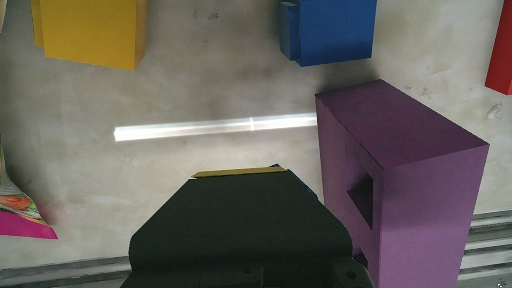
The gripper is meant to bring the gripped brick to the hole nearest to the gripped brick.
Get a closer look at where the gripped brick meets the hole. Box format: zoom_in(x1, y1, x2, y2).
zoom_in(250, 128, 410, 288)
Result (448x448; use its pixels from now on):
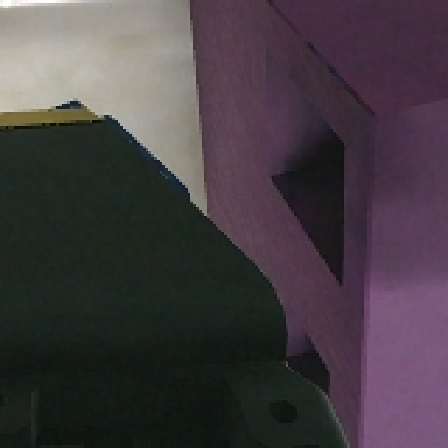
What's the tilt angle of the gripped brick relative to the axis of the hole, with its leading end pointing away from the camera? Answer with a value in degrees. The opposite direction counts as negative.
21
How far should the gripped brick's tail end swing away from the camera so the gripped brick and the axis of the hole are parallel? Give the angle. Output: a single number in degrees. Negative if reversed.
21
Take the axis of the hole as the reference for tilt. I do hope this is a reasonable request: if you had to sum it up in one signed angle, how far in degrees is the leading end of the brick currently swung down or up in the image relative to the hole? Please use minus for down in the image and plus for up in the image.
+9°
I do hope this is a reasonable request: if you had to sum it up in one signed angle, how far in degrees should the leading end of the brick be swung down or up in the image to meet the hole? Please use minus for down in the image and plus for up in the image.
-9°
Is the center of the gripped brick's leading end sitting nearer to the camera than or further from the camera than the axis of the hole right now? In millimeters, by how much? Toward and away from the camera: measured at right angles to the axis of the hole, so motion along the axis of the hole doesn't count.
further, 4.8 mm
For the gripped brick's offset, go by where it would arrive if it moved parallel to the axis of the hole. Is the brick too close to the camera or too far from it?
Too far
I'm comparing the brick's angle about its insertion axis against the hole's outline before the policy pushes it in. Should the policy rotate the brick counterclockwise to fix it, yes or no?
Yes.
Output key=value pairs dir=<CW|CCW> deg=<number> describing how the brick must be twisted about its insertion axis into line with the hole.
dir=CCW deg=7
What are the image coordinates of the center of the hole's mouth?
x=302, y=163
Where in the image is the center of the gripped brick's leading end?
x=140, y=200
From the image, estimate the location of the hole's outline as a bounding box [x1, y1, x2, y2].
[265, 46, 345, 289]
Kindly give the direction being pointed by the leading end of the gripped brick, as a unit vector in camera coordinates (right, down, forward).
[0.86, -0.28, 0.42]
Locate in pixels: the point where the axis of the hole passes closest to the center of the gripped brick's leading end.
x=144, y=201
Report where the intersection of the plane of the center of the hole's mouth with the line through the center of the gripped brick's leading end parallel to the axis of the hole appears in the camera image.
x=294, y=164
